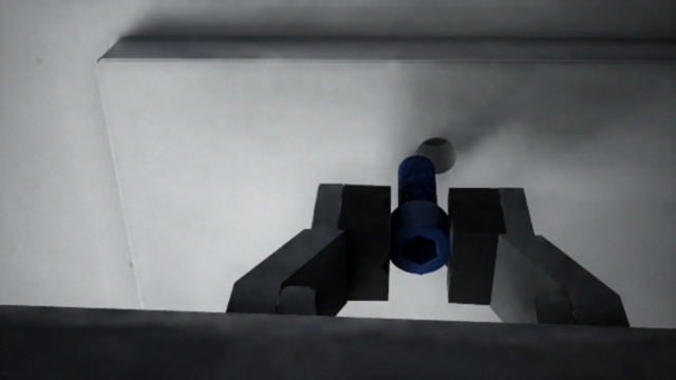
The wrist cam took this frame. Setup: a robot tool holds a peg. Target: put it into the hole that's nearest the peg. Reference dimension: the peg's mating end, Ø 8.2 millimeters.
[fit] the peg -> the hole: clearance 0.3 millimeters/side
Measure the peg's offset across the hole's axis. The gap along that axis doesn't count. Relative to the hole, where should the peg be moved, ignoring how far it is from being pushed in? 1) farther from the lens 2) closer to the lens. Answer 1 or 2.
2
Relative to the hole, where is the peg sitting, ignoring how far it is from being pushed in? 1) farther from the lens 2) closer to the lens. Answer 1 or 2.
1
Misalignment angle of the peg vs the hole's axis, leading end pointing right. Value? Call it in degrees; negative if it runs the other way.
0
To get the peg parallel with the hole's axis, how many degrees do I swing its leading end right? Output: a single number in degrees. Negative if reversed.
0
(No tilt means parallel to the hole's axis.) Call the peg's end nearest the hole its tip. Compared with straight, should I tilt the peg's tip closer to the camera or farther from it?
Farther from the camera.
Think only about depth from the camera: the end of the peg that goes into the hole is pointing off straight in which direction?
Toward the camera
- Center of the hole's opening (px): (436,156)
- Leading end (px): (416,169)
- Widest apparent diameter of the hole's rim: 40 px
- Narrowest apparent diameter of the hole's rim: 35 px
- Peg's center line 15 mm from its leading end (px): (417,209)
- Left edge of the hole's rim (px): (416,157)
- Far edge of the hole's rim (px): (437,174)
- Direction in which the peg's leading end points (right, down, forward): [0.06, -0.58, 0.81]
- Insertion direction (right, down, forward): [0.08, -0.49, 0.87]
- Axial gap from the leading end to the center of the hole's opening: 1.1 mm
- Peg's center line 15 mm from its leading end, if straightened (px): (417,203)
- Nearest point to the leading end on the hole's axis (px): (436,158)
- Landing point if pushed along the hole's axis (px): (416,167)
